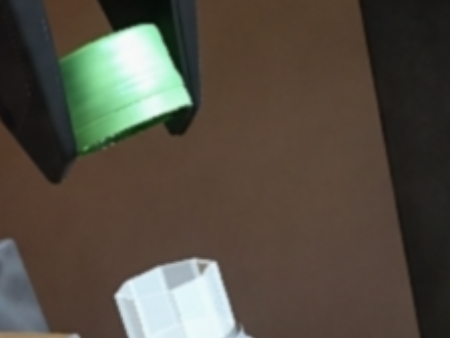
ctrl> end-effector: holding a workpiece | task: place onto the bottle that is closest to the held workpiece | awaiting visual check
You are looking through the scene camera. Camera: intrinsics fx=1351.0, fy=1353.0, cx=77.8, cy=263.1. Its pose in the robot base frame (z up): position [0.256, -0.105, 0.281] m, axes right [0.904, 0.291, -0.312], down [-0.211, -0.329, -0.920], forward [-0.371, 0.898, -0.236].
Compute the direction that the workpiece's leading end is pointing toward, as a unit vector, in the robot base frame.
[0.16, -0.17, -0.97]
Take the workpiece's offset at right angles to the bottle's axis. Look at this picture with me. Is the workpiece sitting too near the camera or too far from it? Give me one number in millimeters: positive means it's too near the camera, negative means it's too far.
+4 mm
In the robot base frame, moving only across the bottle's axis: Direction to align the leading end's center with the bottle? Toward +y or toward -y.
+y
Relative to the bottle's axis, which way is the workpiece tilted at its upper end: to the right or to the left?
Left
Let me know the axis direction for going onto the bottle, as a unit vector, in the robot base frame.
[0.00, 0.00, -1.00]
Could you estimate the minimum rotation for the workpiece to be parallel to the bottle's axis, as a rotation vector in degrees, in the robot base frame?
[10, 9, 0]
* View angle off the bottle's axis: 75 degrees
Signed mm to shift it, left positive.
2 mm
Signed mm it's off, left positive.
-2 mm
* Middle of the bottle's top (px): (165, 278)
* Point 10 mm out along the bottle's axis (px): (149, 230)
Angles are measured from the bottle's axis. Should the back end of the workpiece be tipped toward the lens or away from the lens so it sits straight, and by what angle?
Toward the lens, 12°
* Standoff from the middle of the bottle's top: 30 mm
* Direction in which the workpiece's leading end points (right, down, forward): [0.40, 0.92, 0.02]
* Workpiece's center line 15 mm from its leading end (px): (96, 58)
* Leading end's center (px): (128, 133)
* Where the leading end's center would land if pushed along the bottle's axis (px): (176, 281)
